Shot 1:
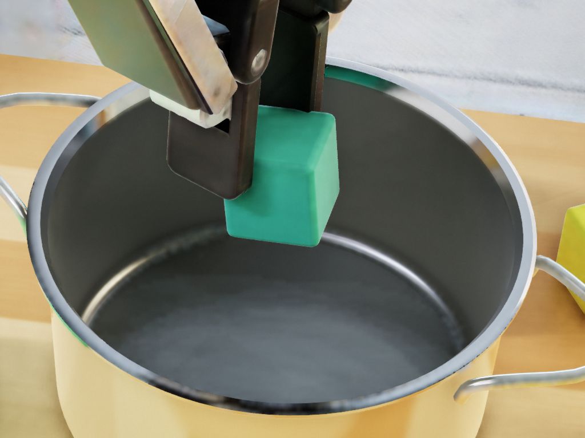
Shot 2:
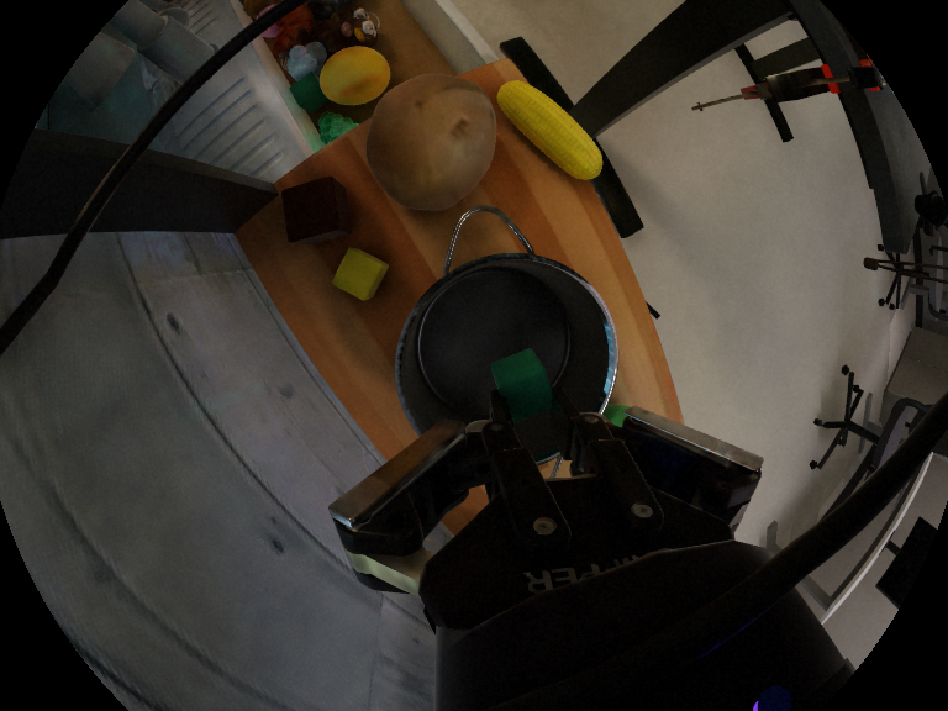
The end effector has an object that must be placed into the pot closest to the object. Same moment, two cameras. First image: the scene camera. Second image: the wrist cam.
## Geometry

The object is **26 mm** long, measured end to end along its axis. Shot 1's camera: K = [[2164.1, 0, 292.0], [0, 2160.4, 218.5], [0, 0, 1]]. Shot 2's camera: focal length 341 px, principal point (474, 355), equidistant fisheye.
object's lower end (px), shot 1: (284, 215)
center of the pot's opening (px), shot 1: (282, 217)
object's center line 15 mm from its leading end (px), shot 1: (280, 169)
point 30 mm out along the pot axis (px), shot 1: (288, 131)
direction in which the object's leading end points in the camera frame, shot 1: [0.06, 0.77, 0.64]
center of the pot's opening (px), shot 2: (514, 373)
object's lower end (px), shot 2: (516, 373)
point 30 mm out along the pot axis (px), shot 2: (529, 393)
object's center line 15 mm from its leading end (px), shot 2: (523, 386)
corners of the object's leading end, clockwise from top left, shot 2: (489, 363), (530, 346), (542, 382), (503, 398)
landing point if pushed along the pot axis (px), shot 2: (516, 372)
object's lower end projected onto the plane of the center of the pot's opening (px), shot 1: (283, 220)
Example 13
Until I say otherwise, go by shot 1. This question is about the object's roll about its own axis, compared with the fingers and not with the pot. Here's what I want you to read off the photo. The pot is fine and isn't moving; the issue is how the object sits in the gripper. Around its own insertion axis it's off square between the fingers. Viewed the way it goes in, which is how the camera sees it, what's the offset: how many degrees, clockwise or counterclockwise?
19 degrees counterclockwise
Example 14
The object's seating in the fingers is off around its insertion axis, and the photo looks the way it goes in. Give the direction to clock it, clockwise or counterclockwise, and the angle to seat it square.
clockwise, 19°
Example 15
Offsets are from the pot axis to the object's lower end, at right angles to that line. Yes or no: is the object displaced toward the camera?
Yes
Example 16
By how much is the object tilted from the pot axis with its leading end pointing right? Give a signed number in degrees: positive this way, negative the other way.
7
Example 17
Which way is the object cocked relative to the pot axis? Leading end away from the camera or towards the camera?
towards
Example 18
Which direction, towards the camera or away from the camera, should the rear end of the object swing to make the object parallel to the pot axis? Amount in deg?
5 deg towards
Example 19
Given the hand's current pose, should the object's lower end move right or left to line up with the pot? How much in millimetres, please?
0.3 mm left
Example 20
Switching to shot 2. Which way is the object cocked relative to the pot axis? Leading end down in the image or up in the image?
up
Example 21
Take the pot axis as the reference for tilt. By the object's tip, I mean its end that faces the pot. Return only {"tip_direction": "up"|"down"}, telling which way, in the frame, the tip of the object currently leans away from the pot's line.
{"tip_direction": "up"}
